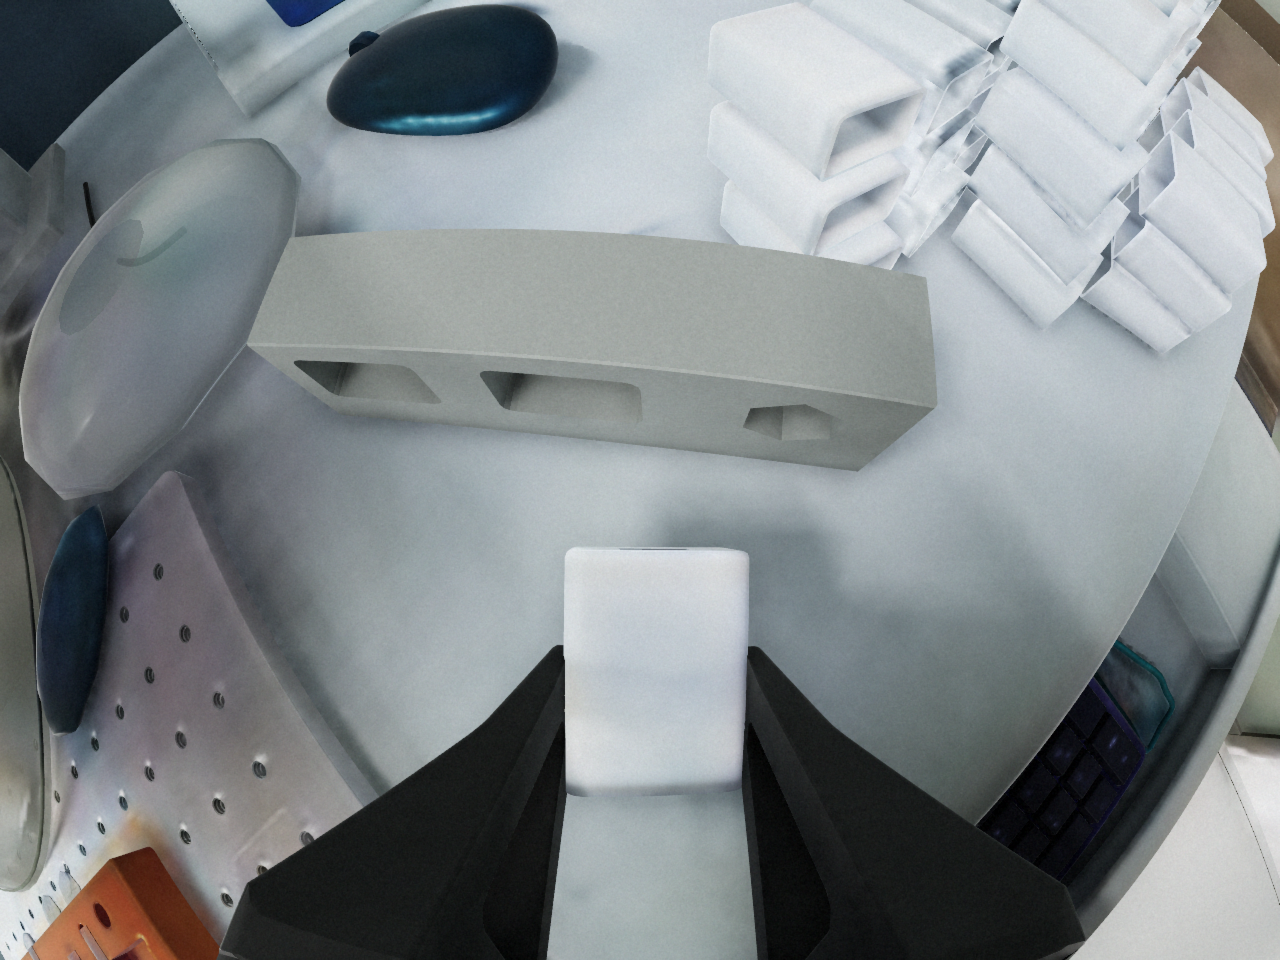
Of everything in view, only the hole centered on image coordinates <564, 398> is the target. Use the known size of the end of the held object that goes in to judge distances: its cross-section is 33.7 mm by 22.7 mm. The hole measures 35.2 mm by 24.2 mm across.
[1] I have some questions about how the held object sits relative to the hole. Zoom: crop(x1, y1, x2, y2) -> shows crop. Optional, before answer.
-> crop(230, 140, 1010, 920)
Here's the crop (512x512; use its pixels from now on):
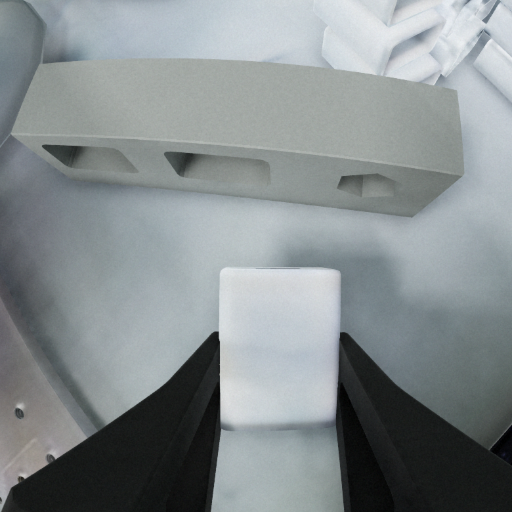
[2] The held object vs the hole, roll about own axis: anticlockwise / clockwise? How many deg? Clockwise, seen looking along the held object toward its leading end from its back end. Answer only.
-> Clockwise, 7°
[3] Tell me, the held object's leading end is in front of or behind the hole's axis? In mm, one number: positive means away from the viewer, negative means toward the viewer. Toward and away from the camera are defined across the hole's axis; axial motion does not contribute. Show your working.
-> Leading end at [278, 268], hole at [219, 169]
Gap along the axis ≈ 32.2 mm
Pushed straight in, it lands at [290, 166]
Its miss has a component of 13.6 px toward the viewer
Scale that way ≈ 1.13 px/mm
Offset = 13.6 / 1.13 = 12.0 mm
=> -12.0
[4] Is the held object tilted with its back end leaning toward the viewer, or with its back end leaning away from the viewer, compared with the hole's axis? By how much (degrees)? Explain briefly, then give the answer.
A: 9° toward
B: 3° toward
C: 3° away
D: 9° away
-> If it were straight, the held object would be seen about 83° from end-on
It's seen about 92° from end-on
Its back end leans 92 - 83 = 9° away from the viewer, so its leading end points toward the viewer
=> D
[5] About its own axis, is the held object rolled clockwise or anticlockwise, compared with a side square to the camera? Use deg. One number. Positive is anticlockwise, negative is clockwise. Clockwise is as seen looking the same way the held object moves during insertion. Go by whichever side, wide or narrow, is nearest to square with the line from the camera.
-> -6
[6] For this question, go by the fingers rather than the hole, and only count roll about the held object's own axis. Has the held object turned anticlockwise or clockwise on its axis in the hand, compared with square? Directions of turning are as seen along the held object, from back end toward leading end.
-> Clockwise
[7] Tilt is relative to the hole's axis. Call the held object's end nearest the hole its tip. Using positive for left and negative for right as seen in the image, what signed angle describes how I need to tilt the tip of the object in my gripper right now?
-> -7°
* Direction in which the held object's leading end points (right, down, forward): [0.01, -1.00, 0.08]
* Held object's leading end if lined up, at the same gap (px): [203, 262]
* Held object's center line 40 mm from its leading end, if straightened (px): [260, 403]
